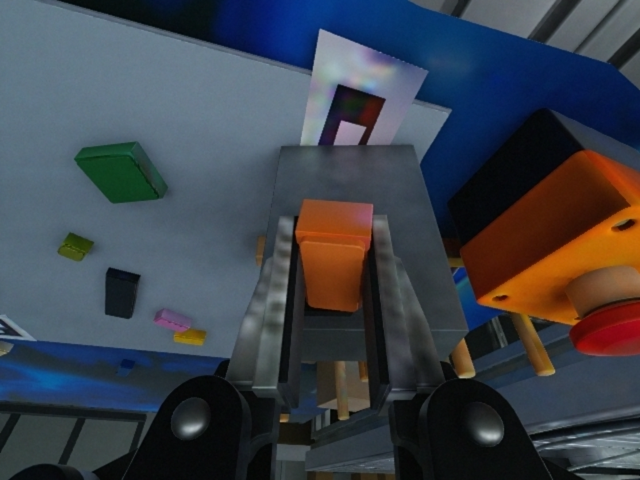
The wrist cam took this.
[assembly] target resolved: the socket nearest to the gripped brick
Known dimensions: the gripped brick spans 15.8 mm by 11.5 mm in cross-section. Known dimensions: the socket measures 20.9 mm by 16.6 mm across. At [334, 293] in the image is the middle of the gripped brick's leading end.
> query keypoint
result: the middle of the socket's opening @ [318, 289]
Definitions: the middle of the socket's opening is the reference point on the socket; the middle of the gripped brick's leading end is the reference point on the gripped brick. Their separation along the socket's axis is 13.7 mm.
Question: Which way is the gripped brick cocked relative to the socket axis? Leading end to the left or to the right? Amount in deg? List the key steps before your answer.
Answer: Leading end at [334, 293]
30 mm back along its center line: [334, 225]
If it were straight, that would be at [336, 224]
The difference has a component of 2.5 px to the left
At about 4.61 px/mm, that's 2.5 / 4.61 = 0.5 mm
Its rear end leans asin(0.5 / 30) = 1° that way, so its leading end points to the right
Answer: 1° right
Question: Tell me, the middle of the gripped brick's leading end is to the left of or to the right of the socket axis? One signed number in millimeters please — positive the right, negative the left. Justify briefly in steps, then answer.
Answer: Leading end at [334, 293], socket at [318, 289]
Gap along the axis ≈ 13.7 mm
Pushed straight in, it lands at [334, 314]
Its miss has a component of 15.6 px to the right
Scale that way ≈ 2.98 px/mm
Offset = 15.6 / 2.98 = 5.2 mm
Answer: 5.2
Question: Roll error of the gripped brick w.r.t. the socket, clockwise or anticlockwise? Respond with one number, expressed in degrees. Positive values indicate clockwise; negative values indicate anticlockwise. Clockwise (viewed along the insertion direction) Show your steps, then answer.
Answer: Across its leading end, its midline runs from [308, 290] to [362, 296]
Matched to the socket, that would run from [307, 293] to [362, 293]
So it's rolled about 7° clockwise
Answer: 7
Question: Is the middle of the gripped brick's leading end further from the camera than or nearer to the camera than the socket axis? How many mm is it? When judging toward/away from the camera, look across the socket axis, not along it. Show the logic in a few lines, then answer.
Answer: Leading end at [334, 293], socket at [318, 289]
Gap along the axis ≈ 13.7 mm
Pushed straight in, it lands at [334, 314]
Its miss has a component of 25.9 px nearer to the camera
Scale that way ≈ 2.68 px/mm
Offset = 25.9 / 2.68 = 9.7 mm
Answer: 9.7 mm nearer
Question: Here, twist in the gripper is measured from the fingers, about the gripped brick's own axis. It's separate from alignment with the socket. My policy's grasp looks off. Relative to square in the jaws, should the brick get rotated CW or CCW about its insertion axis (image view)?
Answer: CCW
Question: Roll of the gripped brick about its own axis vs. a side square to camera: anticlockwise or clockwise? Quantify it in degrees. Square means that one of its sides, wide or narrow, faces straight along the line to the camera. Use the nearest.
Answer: 7° clockwise
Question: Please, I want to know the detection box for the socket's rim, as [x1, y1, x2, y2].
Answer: [286, 269, 349, 311]
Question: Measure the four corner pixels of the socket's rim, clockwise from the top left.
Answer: [290, 269], [347, 269], [349, 311], [286, 310]
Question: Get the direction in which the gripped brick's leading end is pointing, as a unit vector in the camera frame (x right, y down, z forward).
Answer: [0.04, 0.63, 0.78]
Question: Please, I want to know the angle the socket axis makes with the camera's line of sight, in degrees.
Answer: 30
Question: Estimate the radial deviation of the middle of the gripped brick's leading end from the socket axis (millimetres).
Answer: 11.0
